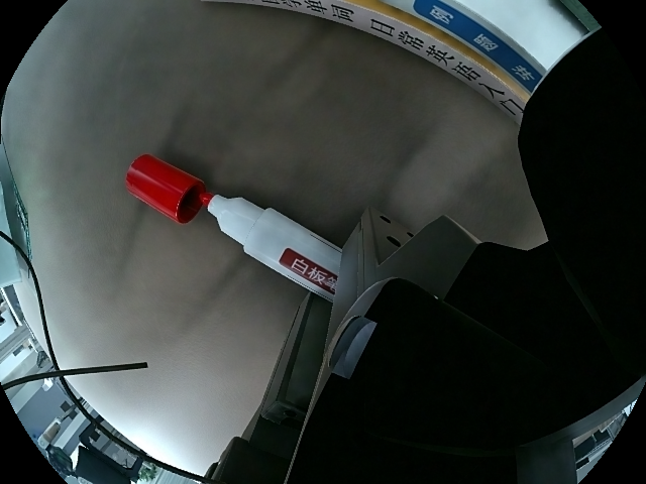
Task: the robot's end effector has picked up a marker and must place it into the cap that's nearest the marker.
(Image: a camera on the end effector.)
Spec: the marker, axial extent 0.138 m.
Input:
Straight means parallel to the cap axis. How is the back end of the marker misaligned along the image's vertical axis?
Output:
Tilted down

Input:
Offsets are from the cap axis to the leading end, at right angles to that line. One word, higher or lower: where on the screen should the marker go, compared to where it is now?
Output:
lower

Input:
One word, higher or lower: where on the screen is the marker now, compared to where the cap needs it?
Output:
higher
